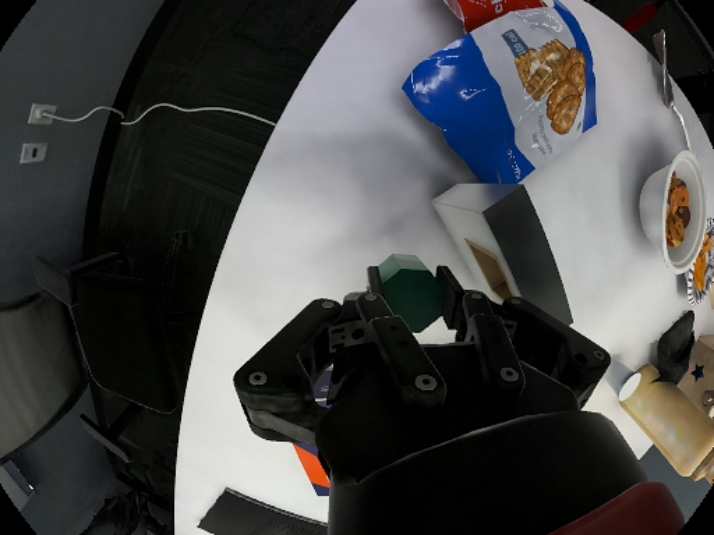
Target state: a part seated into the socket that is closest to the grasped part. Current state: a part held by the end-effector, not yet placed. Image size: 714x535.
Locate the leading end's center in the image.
(429, 271)
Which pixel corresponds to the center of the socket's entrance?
(493, 277)
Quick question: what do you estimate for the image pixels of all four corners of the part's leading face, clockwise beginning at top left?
(414, 253), (428, 268), (447, 293), (430, 273)
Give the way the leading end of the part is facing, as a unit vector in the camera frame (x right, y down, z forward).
[0.75, -0.64, -0.17]
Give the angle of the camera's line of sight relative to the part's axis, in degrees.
89°
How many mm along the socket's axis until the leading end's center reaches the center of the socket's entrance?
36 mm
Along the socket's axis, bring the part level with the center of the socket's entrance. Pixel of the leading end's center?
(478, 239)
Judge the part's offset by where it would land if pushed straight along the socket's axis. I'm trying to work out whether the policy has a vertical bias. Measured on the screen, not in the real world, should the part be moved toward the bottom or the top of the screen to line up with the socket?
Bottom
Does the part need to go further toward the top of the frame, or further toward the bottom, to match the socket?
Further toward the bottom
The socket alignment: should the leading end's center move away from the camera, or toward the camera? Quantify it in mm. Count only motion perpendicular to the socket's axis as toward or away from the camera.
Can't tell exactly from this view: somewhere between 18 mm away and 36 mm away. I'd look again from closer, or from another side.
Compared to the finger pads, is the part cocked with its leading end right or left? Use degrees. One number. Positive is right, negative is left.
48
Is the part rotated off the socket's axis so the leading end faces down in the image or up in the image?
up
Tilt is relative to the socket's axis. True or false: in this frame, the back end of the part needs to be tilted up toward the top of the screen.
True
